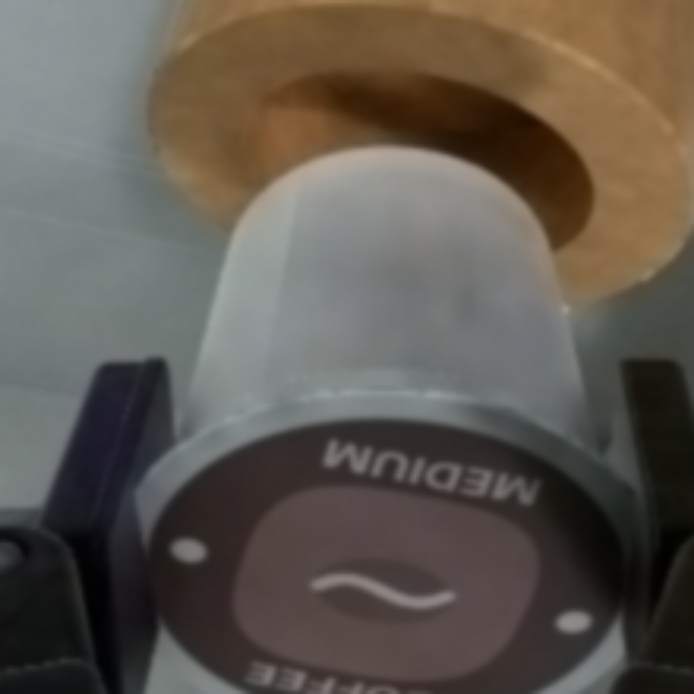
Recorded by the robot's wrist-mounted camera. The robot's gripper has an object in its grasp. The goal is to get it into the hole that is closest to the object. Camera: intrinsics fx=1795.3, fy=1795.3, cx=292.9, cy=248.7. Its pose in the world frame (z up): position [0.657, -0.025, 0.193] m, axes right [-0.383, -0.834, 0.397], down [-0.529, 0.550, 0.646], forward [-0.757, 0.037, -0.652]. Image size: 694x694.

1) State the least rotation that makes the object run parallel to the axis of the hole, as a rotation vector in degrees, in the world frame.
[-16, -11, 9]
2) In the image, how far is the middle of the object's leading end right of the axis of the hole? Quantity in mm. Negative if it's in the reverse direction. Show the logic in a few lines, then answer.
Leading end at [388, 273], hole at [414, 177]
Gap along the axis ≈ 13.1 mm
Pushed straight in, it lands at [411, 175]
Its miss has a component of 4.2 px left
Scale that way ≈ 8.7 px/mm
Offset = 4.2 / 8.7 = 0.5 mm
Answer: -0.5
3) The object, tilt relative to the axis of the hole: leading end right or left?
left
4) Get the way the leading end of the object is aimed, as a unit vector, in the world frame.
[-0.25, -0.37, -0.89]
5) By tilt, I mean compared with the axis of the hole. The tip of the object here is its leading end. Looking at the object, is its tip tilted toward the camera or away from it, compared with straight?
away
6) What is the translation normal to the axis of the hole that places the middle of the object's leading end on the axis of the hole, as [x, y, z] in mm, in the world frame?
[-0.4, -0.3, 0.2]
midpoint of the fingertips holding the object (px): [386, 434]
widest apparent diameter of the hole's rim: 358 px
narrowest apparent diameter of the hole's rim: 190 px
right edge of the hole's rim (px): [590, 216]
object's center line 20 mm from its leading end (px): [386, 401]
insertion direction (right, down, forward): [0.22, -0.85, 0.48]
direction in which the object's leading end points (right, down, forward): [0.05, -0.65, 0.75]
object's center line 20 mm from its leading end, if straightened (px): [352, 434]
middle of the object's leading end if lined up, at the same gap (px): [392, 274]
